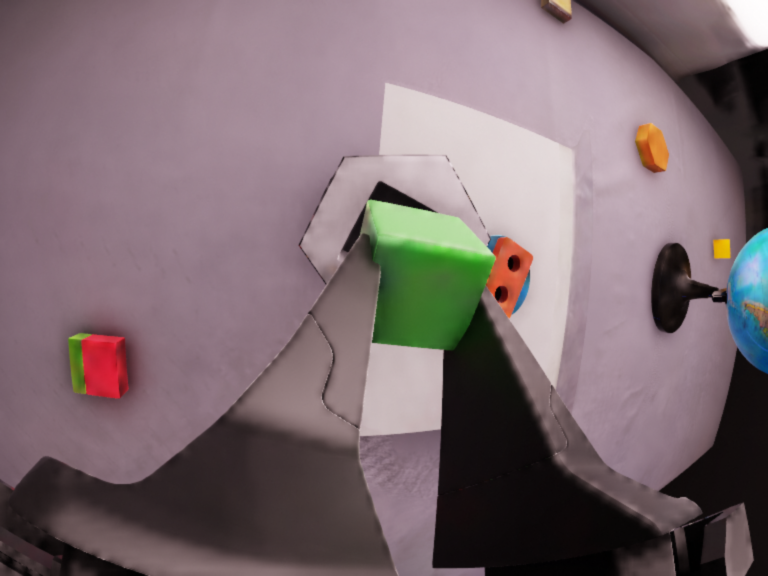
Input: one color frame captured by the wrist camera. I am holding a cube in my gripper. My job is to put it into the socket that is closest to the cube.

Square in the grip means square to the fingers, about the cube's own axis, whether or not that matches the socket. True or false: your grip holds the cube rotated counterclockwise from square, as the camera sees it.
True
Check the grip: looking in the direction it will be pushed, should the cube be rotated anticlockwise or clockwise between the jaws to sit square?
It should be rotated clockwise between the jaws.
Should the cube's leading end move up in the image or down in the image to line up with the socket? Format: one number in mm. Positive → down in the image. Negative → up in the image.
0.3
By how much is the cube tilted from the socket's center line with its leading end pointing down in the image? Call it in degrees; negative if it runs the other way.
-10
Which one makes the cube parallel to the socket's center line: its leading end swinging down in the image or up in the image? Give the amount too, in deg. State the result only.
Down, 10°
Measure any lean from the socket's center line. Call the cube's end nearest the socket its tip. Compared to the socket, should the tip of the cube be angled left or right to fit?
Right.
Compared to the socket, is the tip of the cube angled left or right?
Left.
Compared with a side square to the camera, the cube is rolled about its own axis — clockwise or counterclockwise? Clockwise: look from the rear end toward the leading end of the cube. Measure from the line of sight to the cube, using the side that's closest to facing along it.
Clockwise
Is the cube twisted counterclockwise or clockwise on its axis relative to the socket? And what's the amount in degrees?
Counterclockwise, 16°
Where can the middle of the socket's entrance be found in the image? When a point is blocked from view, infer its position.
(397, 241)
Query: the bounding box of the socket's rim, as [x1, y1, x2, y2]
[336, 179, 457, 298]
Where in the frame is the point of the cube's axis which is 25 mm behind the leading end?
(422, 296)
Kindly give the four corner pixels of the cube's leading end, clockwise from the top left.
(367, 198), (460, 217), (433, 297), (348, 285)
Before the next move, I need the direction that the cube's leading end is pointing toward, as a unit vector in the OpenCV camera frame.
[-0.12, -0.49, 0.86]
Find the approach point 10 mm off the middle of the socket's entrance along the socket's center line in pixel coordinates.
(400, 248)
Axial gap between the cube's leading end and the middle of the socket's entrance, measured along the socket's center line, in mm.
Unclear from nearly end-on: about 7 to 20 mm. A side view would settle it.
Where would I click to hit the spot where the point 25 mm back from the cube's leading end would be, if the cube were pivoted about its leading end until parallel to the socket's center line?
(415, 279)
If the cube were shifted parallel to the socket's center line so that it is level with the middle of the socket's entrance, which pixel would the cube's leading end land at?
(398, 240)
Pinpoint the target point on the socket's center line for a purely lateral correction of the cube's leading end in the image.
(401, 252)
